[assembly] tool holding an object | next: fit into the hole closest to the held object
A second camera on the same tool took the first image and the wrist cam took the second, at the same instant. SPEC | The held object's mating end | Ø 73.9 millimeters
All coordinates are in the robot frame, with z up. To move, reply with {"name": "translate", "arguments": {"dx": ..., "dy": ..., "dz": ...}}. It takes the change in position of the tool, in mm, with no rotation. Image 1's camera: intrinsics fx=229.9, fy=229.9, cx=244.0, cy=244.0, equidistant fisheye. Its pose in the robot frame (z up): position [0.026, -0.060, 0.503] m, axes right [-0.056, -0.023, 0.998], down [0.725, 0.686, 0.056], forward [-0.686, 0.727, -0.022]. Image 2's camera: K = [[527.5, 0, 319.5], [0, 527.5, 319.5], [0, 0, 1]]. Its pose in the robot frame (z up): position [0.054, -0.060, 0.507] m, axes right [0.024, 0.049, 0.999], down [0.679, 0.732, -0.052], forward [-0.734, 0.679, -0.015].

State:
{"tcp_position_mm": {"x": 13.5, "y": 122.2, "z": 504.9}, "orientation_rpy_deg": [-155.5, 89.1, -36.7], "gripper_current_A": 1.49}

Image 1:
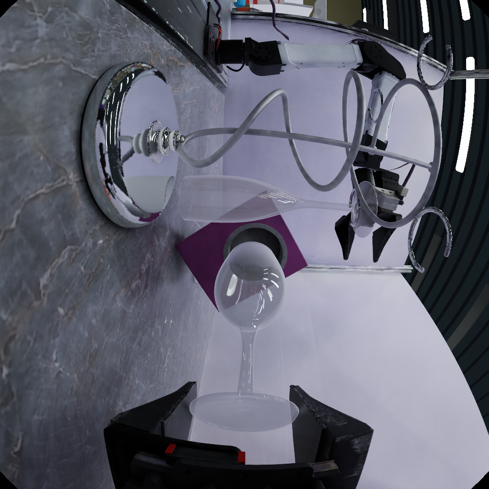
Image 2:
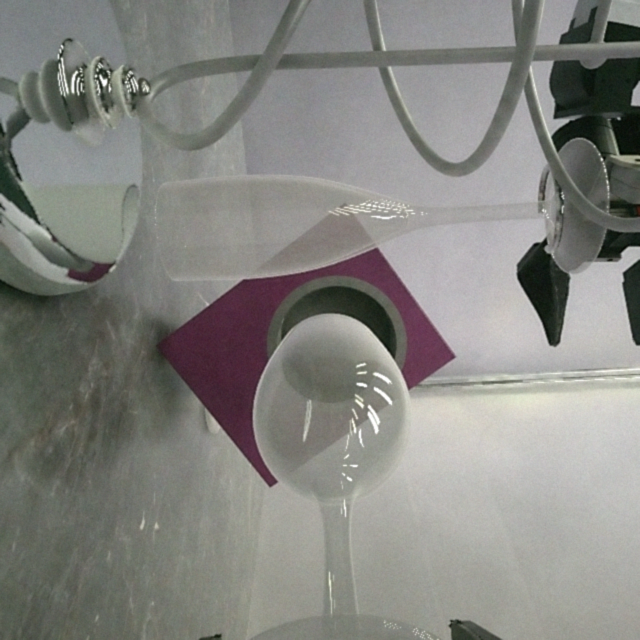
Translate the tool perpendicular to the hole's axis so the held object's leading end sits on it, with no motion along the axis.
{"name": "translate", "arguments": {"dx": -2.0, "dy": -3.0, "dz": 4.8}}
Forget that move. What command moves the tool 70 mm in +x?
{"name": "translate", "arguments": {"dx": 70.0, "dy": 0.0, "dz": 0.0}}
